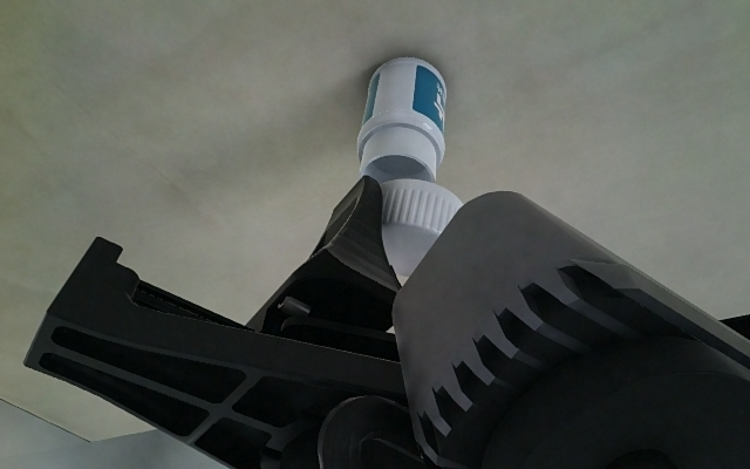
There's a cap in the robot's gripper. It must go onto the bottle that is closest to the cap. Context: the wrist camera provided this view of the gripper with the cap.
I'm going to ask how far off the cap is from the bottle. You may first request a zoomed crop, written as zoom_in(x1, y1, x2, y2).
zoom_in(310, 60, 530, 280)
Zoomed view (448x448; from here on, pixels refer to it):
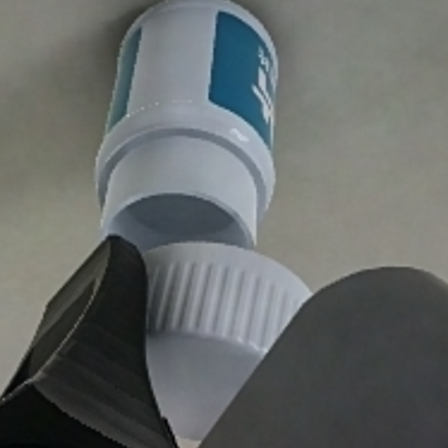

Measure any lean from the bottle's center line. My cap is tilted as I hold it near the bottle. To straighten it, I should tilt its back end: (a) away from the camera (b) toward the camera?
b

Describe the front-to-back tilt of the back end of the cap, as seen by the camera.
Leaning away from the camera

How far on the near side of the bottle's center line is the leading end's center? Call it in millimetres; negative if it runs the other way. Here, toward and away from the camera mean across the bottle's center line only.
8.9

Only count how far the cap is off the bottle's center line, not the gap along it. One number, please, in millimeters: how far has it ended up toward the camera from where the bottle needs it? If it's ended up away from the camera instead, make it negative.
+8.9 mm

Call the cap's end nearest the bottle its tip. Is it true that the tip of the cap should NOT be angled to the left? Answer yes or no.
no
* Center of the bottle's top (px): [175, 250]
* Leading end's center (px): [216, 306]
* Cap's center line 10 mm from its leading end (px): [206, 353]
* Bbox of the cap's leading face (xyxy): [115, 240, 319, 363]
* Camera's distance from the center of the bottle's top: 21.1 cm
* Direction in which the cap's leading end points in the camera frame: [0.20, -0.82, 0.53]

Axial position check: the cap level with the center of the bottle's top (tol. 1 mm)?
No
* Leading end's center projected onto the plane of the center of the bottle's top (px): [222, 219]
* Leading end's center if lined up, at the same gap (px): [165, 337]
